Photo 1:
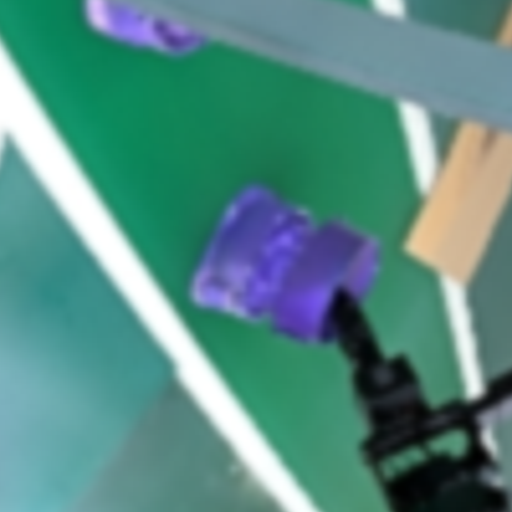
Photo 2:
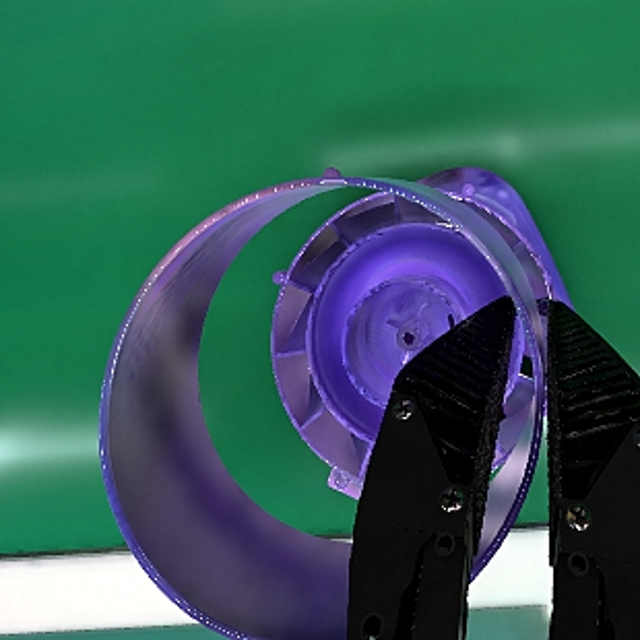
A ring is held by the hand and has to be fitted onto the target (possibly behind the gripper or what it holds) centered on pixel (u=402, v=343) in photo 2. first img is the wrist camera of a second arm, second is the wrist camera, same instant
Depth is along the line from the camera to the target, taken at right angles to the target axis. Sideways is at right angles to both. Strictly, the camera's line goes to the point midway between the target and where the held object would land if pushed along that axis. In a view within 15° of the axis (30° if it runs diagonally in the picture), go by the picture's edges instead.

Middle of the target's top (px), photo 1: (293, 272)
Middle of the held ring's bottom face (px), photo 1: (307, 274)
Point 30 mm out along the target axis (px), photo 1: (319, 283)
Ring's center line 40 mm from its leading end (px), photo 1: (342, 289)
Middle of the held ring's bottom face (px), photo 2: (368, 352)
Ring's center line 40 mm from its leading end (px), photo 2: (333, 387)
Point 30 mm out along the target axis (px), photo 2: (380, 364)
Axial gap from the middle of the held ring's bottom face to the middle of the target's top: 17.1 mm
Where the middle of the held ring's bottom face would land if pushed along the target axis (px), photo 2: (382, 341)
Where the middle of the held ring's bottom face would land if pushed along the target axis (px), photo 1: (292, 268)
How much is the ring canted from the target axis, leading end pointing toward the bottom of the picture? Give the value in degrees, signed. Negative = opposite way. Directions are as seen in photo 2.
0
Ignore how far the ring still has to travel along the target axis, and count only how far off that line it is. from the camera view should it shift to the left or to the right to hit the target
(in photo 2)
to the right
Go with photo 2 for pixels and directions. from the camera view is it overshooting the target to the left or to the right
to the left
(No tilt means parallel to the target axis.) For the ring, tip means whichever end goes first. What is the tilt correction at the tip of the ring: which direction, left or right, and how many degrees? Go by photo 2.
Right, 4°
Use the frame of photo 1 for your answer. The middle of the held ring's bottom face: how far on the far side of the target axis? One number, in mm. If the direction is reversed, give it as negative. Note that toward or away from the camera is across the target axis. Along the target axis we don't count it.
-7.4
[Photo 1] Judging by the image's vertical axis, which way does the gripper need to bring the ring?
Down
